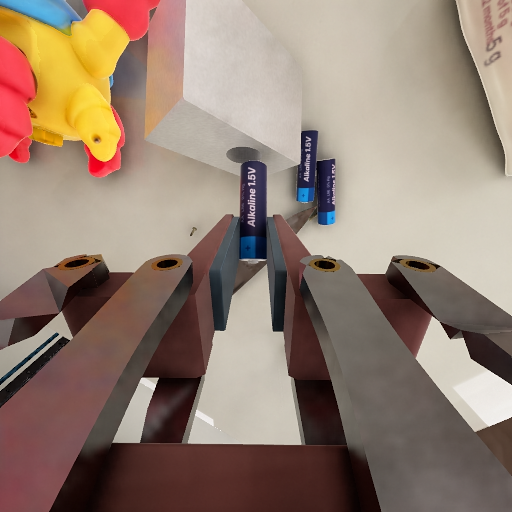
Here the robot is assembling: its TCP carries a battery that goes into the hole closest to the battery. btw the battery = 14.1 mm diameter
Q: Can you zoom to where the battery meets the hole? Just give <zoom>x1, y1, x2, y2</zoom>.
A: <zoom>160, 140, 320, 300</zoom>
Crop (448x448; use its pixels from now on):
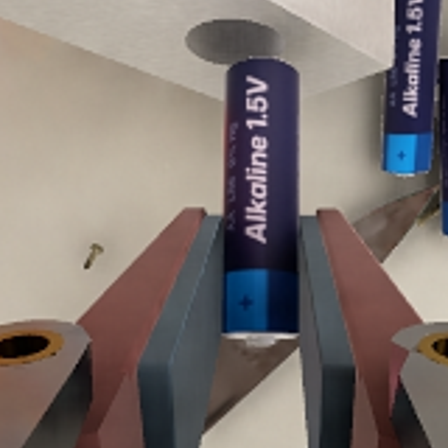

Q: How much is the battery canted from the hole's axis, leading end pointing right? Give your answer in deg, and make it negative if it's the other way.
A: -1

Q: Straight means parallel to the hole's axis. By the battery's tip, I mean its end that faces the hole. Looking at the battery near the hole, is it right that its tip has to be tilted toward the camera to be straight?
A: Yes

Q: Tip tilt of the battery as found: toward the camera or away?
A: As found, the tip is tilted 6° away from the camera.
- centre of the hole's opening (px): (235, 44)
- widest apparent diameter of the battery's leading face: 75 px
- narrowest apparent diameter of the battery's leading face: 39 px
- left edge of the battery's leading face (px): (224, 74)
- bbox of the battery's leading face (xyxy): [224, 55, 299, 94]
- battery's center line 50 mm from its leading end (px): (260, 342)
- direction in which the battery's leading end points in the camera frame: [0.01, -0.99, 0.12]
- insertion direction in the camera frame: [0.03, -1.00, 0.02]
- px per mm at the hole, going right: 5.4
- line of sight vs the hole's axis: 64°

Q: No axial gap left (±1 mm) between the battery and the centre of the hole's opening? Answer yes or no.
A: no
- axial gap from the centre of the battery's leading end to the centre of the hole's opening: 6 mm
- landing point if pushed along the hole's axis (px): (263, 45)
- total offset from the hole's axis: 5 mm
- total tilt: 6°
